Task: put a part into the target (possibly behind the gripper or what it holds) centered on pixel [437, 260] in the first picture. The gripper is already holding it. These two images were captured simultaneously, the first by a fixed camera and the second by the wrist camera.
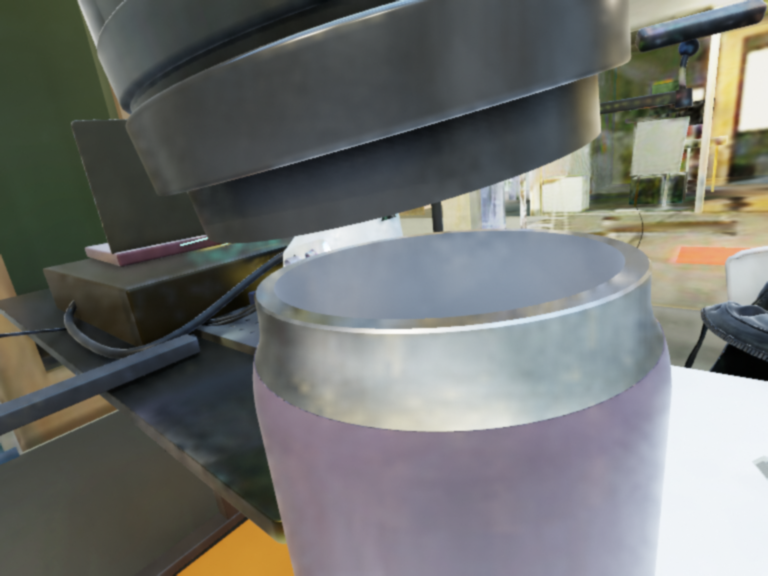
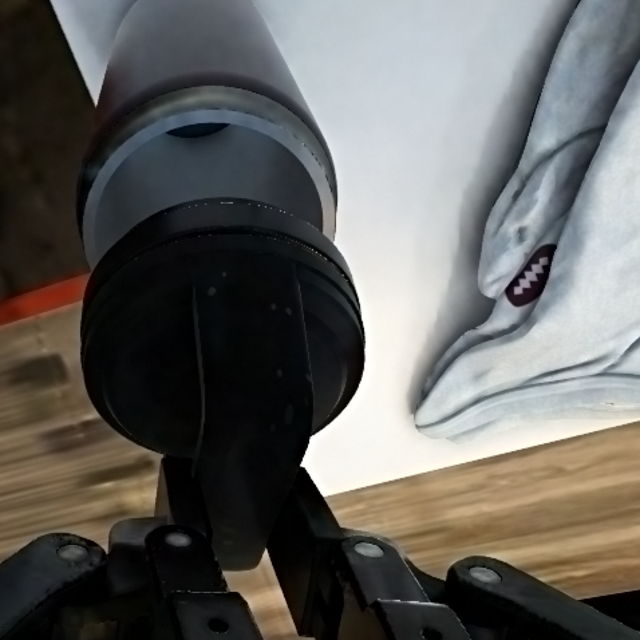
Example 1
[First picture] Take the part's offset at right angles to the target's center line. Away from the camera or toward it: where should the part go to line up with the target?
Away from it
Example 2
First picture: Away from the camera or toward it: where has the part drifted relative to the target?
Toward it
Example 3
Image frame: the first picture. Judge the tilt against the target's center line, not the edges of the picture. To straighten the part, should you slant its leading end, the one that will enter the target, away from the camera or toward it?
toward
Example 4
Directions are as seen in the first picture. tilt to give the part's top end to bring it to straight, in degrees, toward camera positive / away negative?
-7°
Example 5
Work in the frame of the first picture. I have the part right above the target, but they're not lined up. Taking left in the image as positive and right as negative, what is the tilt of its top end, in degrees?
8°
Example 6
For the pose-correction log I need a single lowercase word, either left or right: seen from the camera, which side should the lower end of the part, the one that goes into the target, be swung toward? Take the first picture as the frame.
left
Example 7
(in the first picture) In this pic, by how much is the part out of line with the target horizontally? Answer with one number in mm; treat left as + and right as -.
+8 mm
